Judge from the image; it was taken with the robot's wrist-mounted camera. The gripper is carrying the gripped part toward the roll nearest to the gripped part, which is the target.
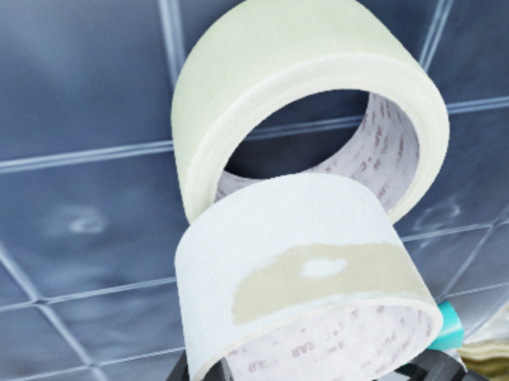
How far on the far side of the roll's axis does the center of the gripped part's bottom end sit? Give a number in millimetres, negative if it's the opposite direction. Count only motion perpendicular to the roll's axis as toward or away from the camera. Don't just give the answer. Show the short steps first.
Leading end at (280, 252), roll at (317, 188)
Gap along the axis ≈ 5.1 mm
Pushed straight on, it lands at (277, 242)
Its miss has a component of 35.6 px away from the camera
Scale that way ≈ 1.61 px/mm
Offset = 35.6 / 1.61 = 22.1 mm
Answer: 22.1
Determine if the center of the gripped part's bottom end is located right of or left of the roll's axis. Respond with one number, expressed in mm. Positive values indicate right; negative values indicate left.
-21.7
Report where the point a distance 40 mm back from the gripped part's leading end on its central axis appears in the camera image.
(310, 342)
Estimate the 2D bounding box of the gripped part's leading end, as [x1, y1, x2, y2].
[175, 172, 382, 305]
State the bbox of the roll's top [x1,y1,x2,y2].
[185, 55, 450, 267]
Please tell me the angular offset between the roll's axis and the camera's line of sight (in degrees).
49°
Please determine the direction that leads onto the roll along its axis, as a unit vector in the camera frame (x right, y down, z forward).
[-0.21, -0.78, 0.59]
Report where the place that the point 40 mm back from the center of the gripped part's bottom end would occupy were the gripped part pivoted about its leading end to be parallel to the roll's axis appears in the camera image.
(309, 341)
